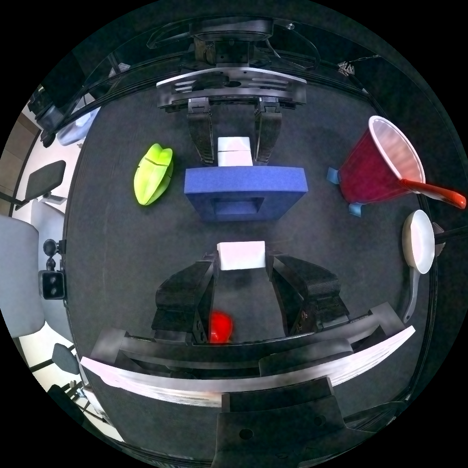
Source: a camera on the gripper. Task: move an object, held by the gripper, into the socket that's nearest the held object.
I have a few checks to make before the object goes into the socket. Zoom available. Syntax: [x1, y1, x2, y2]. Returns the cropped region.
[160, 160, 290, 290]
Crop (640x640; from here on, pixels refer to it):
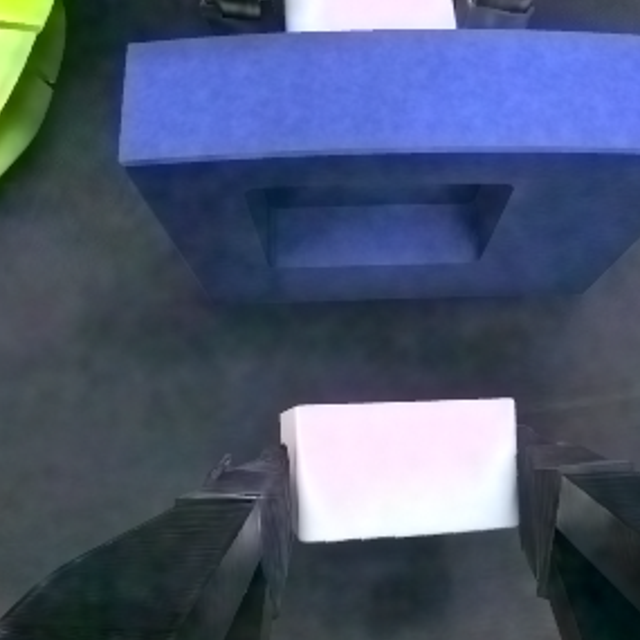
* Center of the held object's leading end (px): (387, 406)
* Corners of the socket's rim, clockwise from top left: (242, 189), (518, 181), (478, 262), (269, 269)
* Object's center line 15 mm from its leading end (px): (391, 489)
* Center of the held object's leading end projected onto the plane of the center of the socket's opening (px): (380, 244)

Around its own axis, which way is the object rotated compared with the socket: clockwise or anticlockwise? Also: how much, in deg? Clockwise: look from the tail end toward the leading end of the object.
8° clockwise

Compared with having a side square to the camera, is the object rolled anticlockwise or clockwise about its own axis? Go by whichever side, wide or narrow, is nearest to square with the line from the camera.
Clockwise

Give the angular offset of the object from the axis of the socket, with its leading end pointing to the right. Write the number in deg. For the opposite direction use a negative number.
0

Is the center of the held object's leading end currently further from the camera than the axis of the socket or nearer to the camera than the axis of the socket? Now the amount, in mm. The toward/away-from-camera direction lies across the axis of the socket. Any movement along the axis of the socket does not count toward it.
9 mm further

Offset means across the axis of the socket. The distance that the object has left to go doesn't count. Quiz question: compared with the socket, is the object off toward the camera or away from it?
Away from it
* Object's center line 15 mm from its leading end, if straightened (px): (391, 489)
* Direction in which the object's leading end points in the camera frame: [-0.04, -1.00, 0.09]
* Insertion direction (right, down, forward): [-0.04, -0.98, 0.17]
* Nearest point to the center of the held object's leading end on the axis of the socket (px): (384, 400)

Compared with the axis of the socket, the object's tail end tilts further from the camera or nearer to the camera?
Further

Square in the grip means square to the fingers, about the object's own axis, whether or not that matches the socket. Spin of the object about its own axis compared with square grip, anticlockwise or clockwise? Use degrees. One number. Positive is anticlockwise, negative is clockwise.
-9
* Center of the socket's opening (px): (377, 230)
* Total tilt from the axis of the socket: 5°
